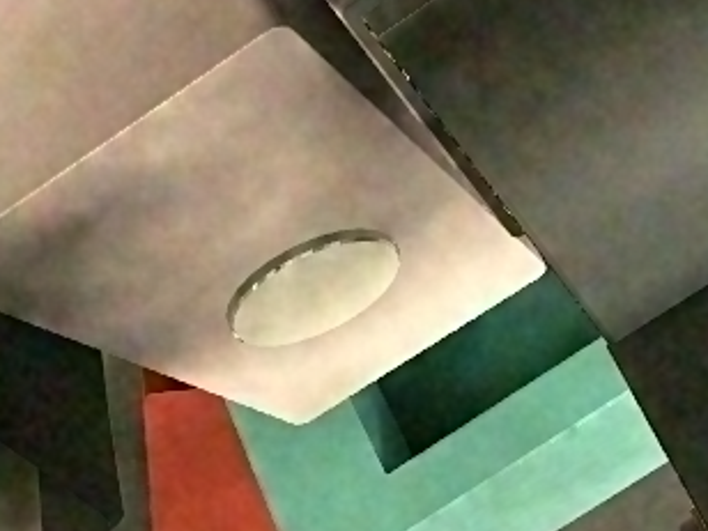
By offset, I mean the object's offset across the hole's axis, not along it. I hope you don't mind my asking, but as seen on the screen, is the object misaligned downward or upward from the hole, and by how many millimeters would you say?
Upward, 1.5 mm
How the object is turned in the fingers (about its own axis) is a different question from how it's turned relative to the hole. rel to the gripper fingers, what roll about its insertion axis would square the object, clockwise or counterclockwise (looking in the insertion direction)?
counterclockwise
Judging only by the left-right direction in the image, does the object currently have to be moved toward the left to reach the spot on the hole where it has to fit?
No
